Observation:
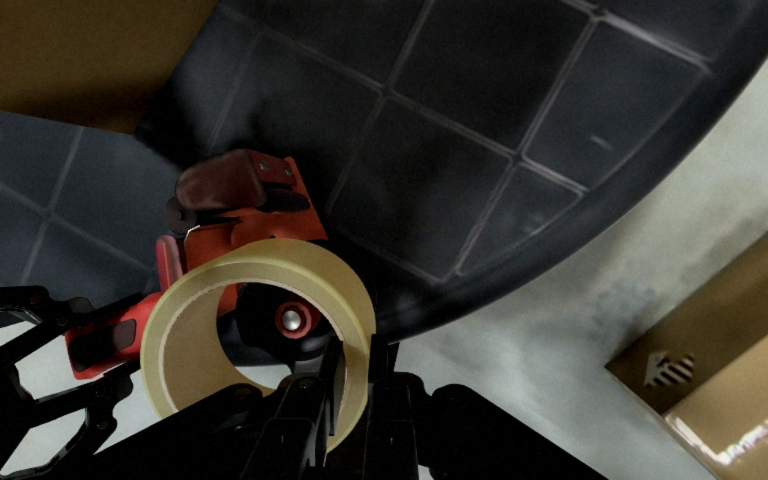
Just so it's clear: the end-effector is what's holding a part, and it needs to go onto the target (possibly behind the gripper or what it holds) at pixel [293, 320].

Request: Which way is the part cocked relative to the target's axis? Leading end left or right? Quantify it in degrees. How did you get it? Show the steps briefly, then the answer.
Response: Leading end at [286, 326]
30 mm back along its center line: [269, 350]
If it were straight, that would be at [261, 346]
The difference has a component of 7.4 px right
At about 2.04 px/mm, that's 7.4 / 2.04 = 3.6 mm
Its rear end leans asin(3.6 / 30) = 7° that way, so its leading end points left
Final answer: Left, 7°
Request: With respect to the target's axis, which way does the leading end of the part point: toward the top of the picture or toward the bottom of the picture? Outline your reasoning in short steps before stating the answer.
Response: Leading end at [286, 326]
30 mm back along its center line: [269, 350]
If it were straight, that would be at [261, 346]
The difference has a component of 3.8 px toward the bottom of the picture
At about 2.07 px/mm, that's 3.8 / 2.07 = 1.8 mm
Its rear end leans asin(1.8 / 30) = 3° that way, so its leading end points toward the top of the picture
Final answer: Up
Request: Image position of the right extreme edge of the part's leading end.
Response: [375, 325]
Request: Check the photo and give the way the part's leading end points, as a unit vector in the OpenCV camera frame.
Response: [0.01, -0.16, 0.99]
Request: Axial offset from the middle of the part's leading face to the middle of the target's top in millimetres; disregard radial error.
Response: 7.4 mm
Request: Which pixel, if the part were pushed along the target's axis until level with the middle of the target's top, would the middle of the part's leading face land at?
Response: [291, 321]
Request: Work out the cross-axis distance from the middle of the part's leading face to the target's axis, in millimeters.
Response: 1.6 mm
